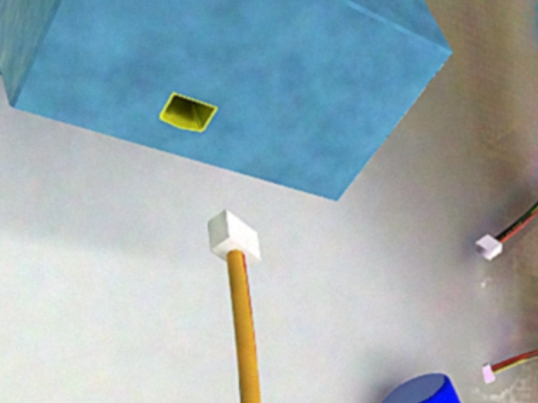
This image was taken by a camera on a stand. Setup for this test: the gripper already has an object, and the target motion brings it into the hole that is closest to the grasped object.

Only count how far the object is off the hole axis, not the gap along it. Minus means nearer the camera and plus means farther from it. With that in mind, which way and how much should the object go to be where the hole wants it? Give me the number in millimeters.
+6.3 mm
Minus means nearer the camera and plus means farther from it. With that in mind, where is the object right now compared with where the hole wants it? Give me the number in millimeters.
-6.3 mm
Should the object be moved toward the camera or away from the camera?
away from the camera
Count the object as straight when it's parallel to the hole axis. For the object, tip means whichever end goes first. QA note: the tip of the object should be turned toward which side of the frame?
Left
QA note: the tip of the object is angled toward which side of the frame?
Right
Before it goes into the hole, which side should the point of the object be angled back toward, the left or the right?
It should be angled back toward the left.
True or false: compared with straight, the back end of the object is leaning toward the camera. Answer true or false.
true
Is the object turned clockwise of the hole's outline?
Yes.
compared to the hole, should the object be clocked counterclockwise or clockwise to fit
counterclockwise
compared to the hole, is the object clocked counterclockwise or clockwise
clockwise
